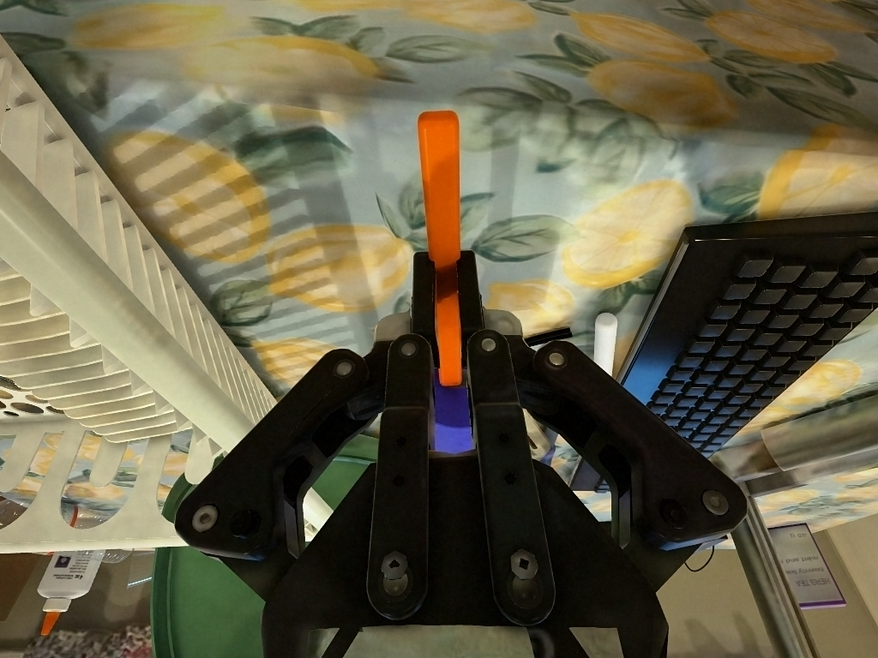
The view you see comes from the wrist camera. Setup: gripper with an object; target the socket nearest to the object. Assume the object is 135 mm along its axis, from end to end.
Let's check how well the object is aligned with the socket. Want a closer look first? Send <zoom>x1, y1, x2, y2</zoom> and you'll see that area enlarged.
<zoom>410, 320, 510, 420</zoom>
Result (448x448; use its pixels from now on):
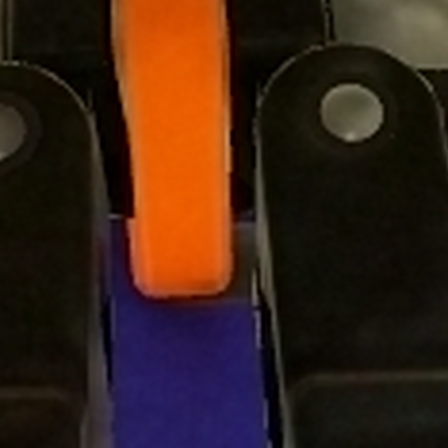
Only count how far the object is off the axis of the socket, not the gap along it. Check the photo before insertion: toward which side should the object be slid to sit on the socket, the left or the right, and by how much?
The right, 4.6 mm
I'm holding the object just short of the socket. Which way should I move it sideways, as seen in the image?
Right.
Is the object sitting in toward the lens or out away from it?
in
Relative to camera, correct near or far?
Far
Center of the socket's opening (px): (222, 263)
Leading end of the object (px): (182, 276)
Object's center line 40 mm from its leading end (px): (172, 64)
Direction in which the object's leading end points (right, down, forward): [0.05, 0.61, 0.79]
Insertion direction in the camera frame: [0.05, 0.61, 0.79]
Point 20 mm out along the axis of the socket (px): (221, 165)
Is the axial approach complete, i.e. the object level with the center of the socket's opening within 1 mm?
Yes
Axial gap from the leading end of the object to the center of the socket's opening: 0.6 mm
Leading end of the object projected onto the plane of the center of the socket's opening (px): (182, 279)
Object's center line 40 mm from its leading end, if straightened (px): (171, 65)
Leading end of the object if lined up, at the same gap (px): (222, 260)
